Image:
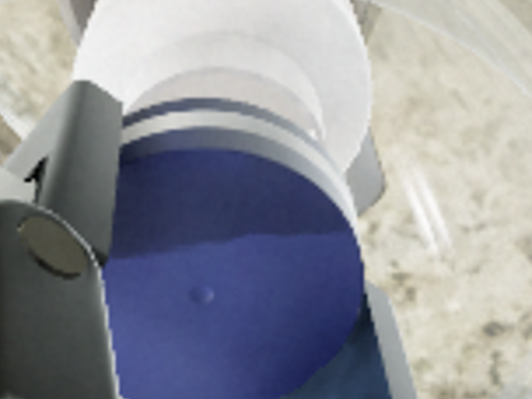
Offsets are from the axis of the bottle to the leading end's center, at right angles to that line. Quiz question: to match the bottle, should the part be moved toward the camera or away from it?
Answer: Toward it
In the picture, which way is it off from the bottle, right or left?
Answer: left
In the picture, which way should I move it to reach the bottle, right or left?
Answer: right
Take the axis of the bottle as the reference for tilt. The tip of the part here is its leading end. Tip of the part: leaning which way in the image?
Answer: Left
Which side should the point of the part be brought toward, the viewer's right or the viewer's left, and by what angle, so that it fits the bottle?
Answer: The viewer's right, 2.3°
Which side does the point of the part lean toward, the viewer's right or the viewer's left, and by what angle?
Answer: The viewer's left, 2.3°
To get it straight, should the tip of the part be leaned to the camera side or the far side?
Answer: Lean it 4.1° to the camera side.
